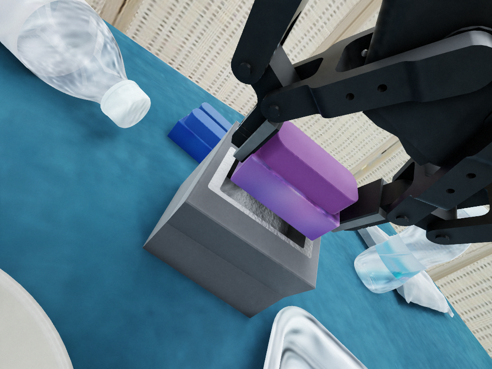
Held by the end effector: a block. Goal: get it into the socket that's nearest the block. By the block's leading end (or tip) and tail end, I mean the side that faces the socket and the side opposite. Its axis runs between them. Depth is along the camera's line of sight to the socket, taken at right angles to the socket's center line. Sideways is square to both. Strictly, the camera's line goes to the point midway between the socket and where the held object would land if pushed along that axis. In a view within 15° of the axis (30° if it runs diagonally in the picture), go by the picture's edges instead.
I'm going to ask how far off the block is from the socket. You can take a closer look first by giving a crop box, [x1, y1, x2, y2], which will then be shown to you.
[160, 120, 340, 300]
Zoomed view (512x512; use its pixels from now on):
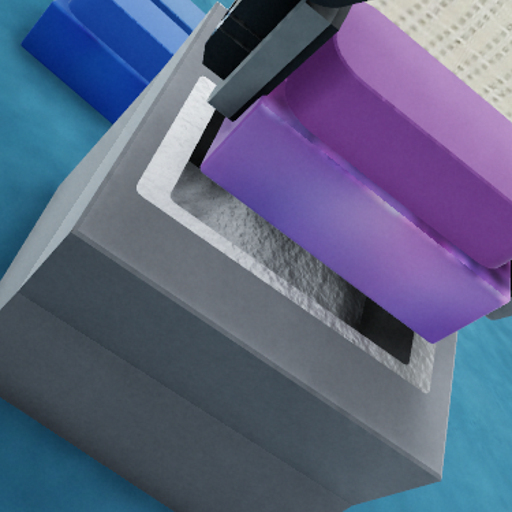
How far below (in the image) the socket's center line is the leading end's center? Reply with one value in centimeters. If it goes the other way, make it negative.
-0.03
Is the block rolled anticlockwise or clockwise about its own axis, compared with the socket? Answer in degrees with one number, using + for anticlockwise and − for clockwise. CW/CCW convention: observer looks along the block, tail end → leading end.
-1
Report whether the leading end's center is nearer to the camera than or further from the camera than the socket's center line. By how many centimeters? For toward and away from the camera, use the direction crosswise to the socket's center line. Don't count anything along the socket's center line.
0.03 cm further
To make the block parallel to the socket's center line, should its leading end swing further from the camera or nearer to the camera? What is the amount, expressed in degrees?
4° further
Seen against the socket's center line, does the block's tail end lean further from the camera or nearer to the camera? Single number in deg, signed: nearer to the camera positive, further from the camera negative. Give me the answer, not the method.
-4
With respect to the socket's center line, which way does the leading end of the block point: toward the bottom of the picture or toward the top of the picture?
Down
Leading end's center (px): [332, 214]
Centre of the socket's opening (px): [311, 231]
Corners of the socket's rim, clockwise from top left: [220, 100], [426, 257], [408, 368], [168, 198]
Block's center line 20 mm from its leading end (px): [398, 163]
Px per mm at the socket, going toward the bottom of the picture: 4.6
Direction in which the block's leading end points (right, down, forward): [-0.57, 0.53, 0.63]
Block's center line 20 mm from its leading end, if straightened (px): [397, 168]
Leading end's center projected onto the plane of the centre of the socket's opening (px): [311, 229]
